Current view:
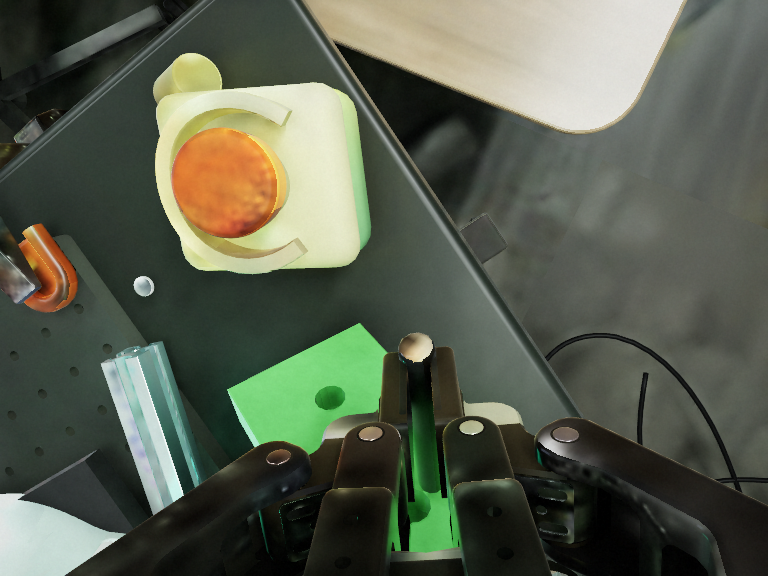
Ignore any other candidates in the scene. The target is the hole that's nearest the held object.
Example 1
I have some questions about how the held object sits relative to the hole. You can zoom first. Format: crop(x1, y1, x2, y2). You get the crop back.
crop(320, 390, 480, 550)
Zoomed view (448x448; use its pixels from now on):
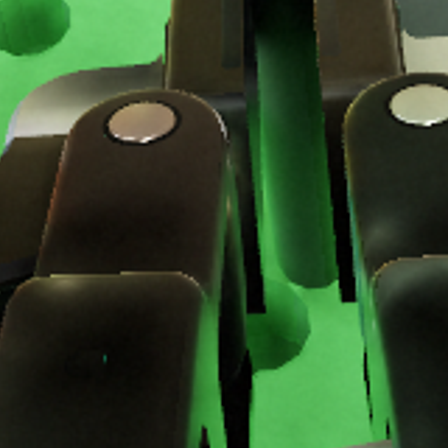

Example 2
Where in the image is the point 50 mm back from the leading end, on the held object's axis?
(290, 77)

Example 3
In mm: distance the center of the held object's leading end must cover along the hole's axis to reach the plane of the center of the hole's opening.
6 mm

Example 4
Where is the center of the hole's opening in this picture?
(258, 324)

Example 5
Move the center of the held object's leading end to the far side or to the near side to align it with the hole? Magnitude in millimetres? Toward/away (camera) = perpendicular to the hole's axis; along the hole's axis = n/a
Near side, 5 mm

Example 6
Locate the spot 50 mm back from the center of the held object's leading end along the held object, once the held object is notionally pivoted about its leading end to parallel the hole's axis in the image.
(286, 5)

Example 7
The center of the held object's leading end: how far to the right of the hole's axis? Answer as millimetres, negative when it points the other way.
8

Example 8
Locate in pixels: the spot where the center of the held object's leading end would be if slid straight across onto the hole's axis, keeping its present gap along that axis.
(255, 300)

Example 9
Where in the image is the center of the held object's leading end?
(312, 258)

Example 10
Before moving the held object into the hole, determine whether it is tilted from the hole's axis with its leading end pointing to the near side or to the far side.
Far side

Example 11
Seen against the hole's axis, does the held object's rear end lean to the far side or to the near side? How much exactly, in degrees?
Near side, 11 degrees

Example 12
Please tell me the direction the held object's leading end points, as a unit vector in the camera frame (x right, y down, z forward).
[0.11, 0.62, 0.77]

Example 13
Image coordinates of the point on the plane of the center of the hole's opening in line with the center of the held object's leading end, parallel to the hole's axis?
(315, 282)
